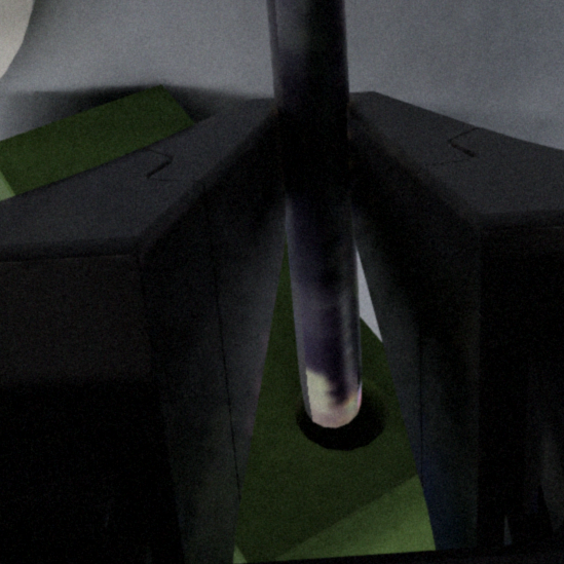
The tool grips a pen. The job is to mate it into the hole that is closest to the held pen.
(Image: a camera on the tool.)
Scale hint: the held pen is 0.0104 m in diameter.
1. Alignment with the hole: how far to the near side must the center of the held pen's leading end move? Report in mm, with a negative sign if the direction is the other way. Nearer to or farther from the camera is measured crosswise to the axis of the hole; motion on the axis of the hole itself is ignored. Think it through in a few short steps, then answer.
Leading end at (332, 405), hole at (341, 409)
Gap along the axis ≈ 0.6 mm
Pushed straight in, it lands at (332, 407)
Its miss has a component of 1.6 px to the far side
Scale that way ≈ 4.95 px/mm
Offset = 1.6 / 4.95 = 0.3 mm
So: +0.3
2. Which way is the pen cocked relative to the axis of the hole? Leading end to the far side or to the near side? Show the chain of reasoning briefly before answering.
Leading end at (332, 405)
50 mm back along its center line: (320, 223)
If it were straight, that would be at (343, 190)
The difference has a component of 31.7 px to the near side
At about 4.98 px/mm, that's 31.7 / 4.98 = 6.4 mm
Its back end leans asin(6.4 / 50) = 7° that way, so its leading end points to the far side
So: Far side
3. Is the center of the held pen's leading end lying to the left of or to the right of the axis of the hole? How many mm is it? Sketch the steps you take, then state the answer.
Leading end at (332, 405), hole at (341, 409)
Gap along the axis ≈ 0.6 mm
Pushed straight in, it lands at (332, 407)
Its miss has a component of 9.3 px left
Scale that way ≈ 5.89 px/mm
Offset = 9.3 / 5.89 = 1.6 mm
So: Left, 1.6 mm
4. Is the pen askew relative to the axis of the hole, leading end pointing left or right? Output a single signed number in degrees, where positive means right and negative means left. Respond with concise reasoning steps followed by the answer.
Leading end at (332, 405)
50 mm back along its center line: (320, 223)
If it were straight, that would be at (343, 190)
The difference has a component of 20.7 px left
At about 7.09 px/mm, that's 20.7 / 7.09 = 2.9 mm
Its back end leans asin(2.9 / 50) = 3° that way, so its leading end points right
So: +3
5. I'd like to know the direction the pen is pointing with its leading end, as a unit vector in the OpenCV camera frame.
[0.02, 0.71, 0.71]
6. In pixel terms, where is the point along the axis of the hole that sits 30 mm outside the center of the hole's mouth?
(348, 290)
